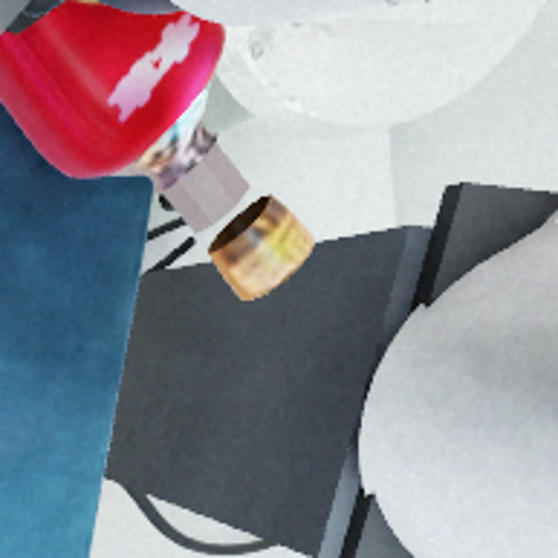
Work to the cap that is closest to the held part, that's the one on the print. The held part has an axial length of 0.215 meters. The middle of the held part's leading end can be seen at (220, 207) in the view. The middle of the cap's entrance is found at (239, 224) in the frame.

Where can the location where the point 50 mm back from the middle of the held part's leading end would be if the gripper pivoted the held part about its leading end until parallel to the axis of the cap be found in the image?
(135, 106)

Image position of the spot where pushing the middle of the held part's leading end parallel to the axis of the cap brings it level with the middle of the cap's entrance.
(235, 225)

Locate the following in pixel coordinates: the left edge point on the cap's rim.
(209, 251)

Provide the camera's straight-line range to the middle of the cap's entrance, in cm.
46.2 cm

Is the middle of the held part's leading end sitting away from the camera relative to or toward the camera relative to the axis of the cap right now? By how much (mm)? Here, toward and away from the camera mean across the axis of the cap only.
Can't tell exactly from this view: somewhere between 1.0 mm toward and 19.0 mm away. I'd look again from closer, or from another side.

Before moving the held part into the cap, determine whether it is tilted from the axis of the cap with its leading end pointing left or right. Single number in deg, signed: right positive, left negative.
-2

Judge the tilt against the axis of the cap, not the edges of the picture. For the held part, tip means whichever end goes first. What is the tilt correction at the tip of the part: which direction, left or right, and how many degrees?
Right, 2°

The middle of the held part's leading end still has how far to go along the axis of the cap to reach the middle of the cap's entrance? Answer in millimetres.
8.9 mm
